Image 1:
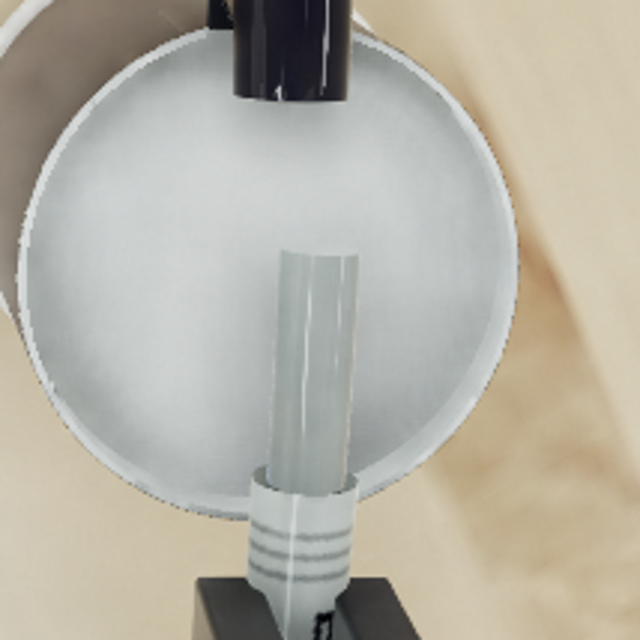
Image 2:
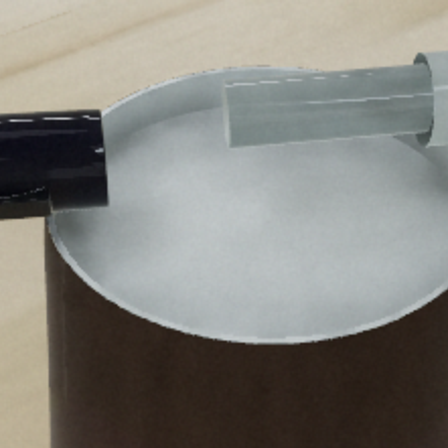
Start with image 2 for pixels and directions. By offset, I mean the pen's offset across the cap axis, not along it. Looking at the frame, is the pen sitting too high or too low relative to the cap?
Too high

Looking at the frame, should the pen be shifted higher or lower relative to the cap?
Lower

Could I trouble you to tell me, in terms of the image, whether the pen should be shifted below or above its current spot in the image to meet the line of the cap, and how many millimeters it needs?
Below, 4.6 mm

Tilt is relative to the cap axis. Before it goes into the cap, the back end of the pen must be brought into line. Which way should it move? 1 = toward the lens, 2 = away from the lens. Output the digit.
2

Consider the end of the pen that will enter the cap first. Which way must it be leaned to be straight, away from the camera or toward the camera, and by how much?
Toward the camera, 2°
